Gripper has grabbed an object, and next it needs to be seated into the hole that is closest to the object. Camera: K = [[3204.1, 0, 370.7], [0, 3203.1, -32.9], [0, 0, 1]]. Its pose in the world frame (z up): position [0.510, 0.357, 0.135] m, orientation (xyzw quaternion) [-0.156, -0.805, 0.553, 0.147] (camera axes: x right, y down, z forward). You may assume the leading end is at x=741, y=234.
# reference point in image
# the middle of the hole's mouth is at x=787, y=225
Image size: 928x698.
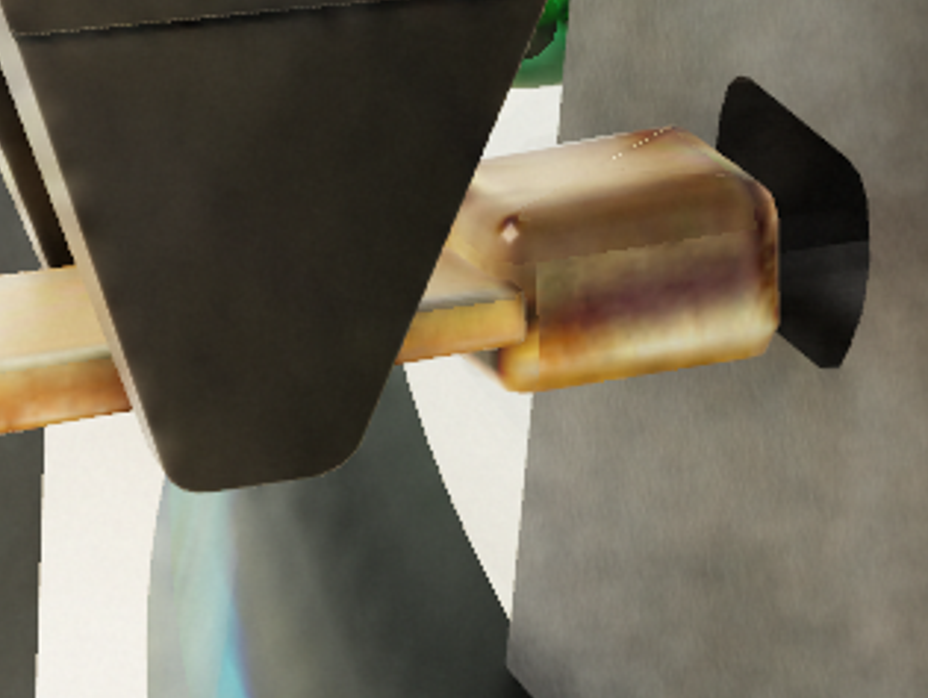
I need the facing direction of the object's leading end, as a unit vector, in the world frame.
[-1.00, 0.07, 0.05]

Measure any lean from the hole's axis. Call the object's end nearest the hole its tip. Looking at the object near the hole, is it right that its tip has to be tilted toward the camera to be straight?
No

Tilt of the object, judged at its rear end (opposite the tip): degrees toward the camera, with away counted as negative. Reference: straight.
-5°

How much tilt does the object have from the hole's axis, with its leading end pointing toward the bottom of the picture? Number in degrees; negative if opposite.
-1

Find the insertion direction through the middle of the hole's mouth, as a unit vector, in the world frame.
[-1.00, 0.00, 0.00]

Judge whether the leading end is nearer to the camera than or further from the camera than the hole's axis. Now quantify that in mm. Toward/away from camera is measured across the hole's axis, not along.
0 mm
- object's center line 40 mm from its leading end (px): x=121, y=332
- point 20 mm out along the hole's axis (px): x=501, y=265
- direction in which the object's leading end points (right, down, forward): [0.93, -0.11, 0.34]
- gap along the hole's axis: 3 mm
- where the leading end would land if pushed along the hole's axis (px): x=788, y=227
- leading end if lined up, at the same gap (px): x=740, y=231
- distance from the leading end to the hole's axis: 0 mm
